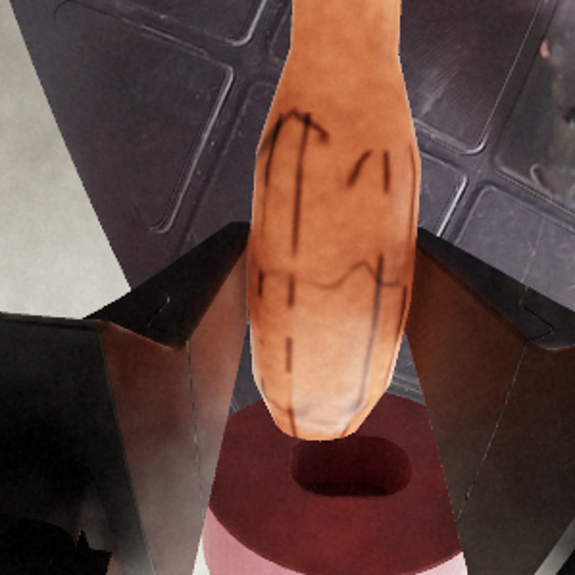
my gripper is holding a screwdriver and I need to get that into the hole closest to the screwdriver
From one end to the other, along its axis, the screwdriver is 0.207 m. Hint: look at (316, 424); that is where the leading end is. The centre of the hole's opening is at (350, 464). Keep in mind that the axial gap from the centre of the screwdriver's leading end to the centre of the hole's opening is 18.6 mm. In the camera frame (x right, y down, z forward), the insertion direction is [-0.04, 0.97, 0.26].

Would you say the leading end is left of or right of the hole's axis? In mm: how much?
left, 9.7 mm
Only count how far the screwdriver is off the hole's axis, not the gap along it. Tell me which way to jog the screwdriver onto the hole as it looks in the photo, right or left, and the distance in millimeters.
Right, 9.7 millimeters
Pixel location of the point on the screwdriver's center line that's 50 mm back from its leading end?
(333, 231)
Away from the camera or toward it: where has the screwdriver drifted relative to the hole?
Toward it
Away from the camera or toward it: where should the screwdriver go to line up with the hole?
Away from it
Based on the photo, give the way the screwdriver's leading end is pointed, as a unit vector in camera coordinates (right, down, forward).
[-0.01, 0.91, 0.42]
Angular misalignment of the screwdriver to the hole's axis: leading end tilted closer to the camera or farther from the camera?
farther
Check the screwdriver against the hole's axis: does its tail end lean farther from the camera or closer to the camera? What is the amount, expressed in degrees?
closer, 10 degrees
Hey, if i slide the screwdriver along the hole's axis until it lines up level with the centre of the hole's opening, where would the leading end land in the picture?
(310, 482)
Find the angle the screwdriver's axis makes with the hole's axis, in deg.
10 degrees
